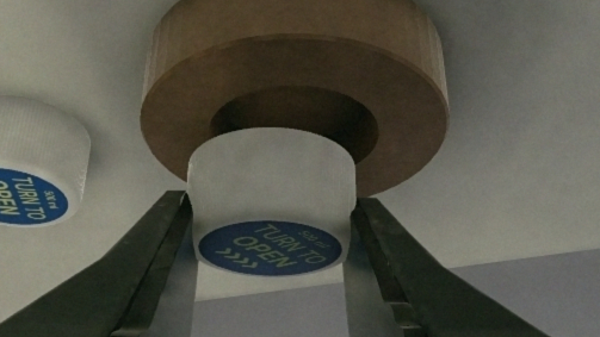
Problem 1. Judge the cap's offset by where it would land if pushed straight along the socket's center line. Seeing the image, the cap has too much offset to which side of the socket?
The left
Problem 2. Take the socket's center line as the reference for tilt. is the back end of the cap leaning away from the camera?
yes
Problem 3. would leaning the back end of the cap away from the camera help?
no
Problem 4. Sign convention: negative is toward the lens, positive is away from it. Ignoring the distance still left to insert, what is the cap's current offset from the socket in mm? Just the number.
2.2
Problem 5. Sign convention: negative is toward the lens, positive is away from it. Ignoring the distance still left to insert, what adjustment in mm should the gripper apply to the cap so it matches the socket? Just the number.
-2.2
